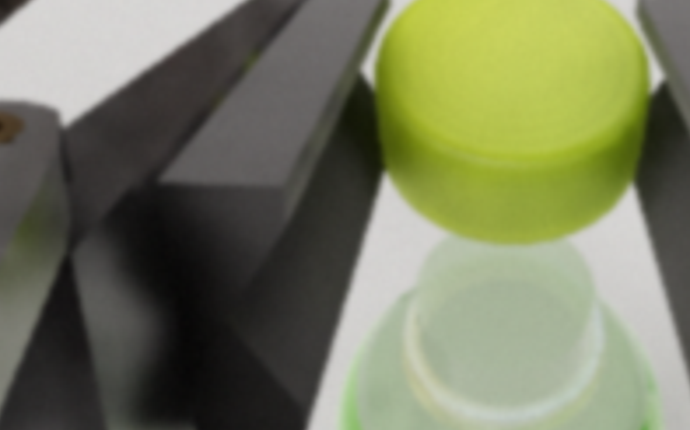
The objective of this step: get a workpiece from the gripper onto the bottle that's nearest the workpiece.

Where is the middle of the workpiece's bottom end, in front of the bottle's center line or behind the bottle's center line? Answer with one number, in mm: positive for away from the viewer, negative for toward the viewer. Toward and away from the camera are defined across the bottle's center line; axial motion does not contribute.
2.9

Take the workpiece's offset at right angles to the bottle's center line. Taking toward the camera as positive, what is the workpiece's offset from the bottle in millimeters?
-2.9 mm

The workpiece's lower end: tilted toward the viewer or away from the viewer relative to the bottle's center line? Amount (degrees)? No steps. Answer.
0 degrees

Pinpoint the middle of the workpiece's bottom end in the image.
(511, 138)

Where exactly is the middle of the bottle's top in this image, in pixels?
(505, 291)

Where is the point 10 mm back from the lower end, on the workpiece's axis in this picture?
(513, 78)

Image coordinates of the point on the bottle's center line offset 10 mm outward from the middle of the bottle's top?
(506, 252)

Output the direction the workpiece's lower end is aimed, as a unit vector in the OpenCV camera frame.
[-0.06, 0.52, 0.85]

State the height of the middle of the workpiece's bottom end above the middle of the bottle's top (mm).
30.0 mm

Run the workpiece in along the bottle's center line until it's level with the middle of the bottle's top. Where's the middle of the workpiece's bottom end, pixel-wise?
(507, 273)

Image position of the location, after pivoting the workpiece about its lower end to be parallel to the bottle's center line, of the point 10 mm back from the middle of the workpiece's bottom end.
(513, 78)
